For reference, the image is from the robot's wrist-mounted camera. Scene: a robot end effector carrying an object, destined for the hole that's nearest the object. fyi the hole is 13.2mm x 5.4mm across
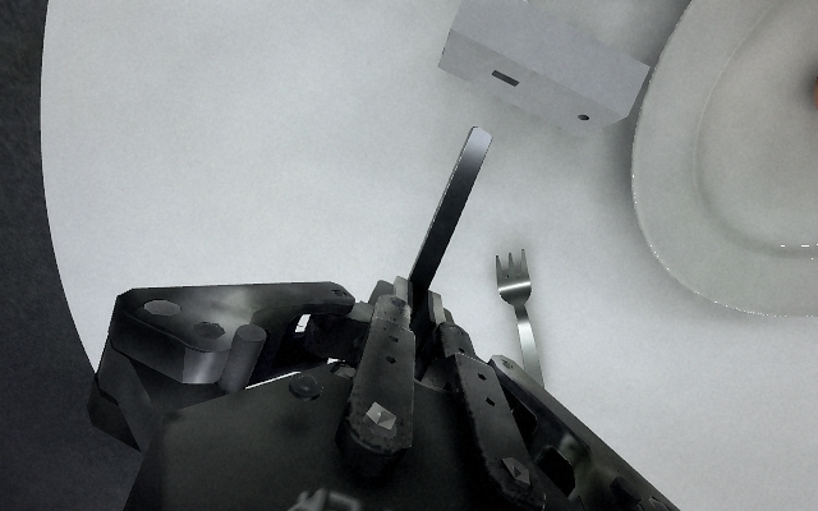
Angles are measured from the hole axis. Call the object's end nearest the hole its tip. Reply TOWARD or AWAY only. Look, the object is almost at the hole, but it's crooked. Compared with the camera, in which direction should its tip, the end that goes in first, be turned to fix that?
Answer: TOWARD
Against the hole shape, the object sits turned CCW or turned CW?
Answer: CW
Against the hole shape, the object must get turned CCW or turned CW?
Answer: CCW
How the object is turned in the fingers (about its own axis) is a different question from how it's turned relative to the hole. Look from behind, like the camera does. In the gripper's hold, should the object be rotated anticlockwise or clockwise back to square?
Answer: It should be rotated anticlockwise by 11.0 degrees.
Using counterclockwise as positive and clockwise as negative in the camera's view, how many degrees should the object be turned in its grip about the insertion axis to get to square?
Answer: +11.0°
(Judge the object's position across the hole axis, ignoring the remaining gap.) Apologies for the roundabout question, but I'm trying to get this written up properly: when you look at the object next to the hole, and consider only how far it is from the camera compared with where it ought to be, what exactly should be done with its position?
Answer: Move it farther from the camera
